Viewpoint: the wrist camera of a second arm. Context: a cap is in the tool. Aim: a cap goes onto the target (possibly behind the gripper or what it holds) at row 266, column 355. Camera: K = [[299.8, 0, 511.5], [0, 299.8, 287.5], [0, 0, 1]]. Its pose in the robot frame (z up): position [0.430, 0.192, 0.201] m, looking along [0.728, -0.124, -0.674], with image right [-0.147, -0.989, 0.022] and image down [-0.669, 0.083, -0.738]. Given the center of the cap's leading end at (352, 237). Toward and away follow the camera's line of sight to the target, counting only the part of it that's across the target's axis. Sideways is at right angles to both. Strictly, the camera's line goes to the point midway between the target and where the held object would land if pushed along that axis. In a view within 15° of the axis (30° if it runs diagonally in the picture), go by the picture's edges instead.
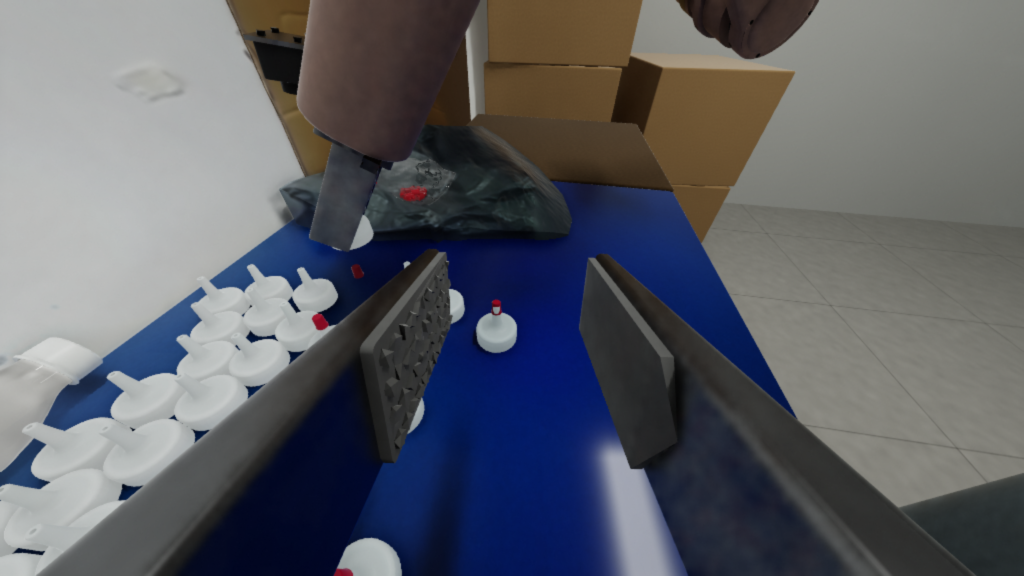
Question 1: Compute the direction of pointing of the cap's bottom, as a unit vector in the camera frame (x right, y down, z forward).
[0.00, 0.71, 0.70]

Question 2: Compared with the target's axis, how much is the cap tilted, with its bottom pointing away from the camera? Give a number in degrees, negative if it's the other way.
1

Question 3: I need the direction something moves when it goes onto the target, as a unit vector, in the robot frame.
[0.00, 0.00, -1.00]

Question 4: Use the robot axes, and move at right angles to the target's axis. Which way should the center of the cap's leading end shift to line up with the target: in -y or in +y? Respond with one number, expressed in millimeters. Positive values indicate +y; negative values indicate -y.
5

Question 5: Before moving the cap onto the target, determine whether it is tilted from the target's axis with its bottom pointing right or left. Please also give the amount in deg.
2 degrees right

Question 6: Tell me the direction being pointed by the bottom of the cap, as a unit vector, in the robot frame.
[0.03, -0.03, -1.00]

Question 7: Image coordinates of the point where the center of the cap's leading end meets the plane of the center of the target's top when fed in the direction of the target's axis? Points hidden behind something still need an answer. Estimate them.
(362, 263)

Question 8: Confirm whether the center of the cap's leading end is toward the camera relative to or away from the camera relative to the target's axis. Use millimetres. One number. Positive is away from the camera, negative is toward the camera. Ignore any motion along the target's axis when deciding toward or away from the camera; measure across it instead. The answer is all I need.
1
